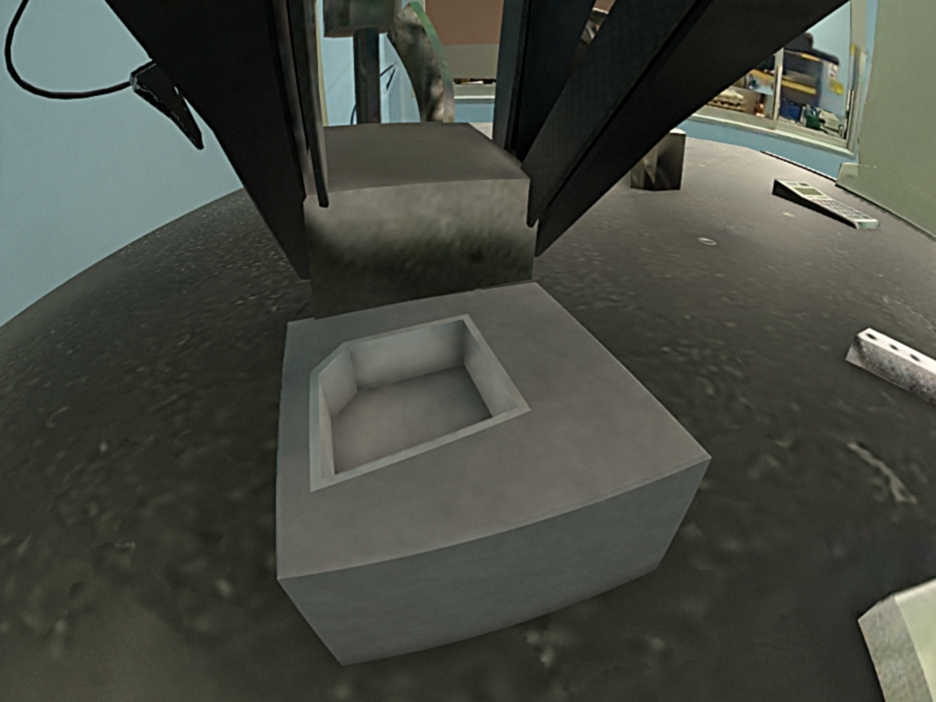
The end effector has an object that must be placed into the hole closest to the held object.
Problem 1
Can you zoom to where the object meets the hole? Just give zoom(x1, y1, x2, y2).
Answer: zoom(140, 70, 690, 620)
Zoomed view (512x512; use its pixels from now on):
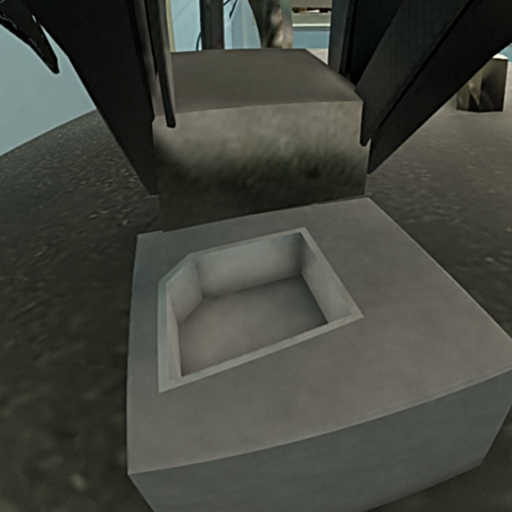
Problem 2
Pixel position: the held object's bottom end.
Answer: [252, 173]
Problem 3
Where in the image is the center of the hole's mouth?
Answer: [247, 291]
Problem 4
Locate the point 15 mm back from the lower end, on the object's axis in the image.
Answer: [253, 92]
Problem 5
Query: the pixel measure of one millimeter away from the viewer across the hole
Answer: 2.8
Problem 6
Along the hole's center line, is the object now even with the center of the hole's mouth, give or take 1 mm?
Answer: no
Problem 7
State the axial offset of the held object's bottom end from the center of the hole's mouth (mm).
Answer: 25.9
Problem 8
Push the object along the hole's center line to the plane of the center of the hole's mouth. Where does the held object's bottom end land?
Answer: [263, 288]
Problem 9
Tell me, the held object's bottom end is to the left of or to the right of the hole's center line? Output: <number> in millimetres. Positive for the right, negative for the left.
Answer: 3.3
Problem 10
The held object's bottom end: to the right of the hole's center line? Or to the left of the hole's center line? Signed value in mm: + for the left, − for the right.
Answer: -3.3
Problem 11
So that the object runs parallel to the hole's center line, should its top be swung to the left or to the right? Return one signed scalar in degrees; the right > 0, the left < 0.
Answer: -4
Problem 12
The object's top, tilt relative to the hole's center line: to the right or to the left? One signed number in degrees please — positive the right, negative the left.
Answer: 4
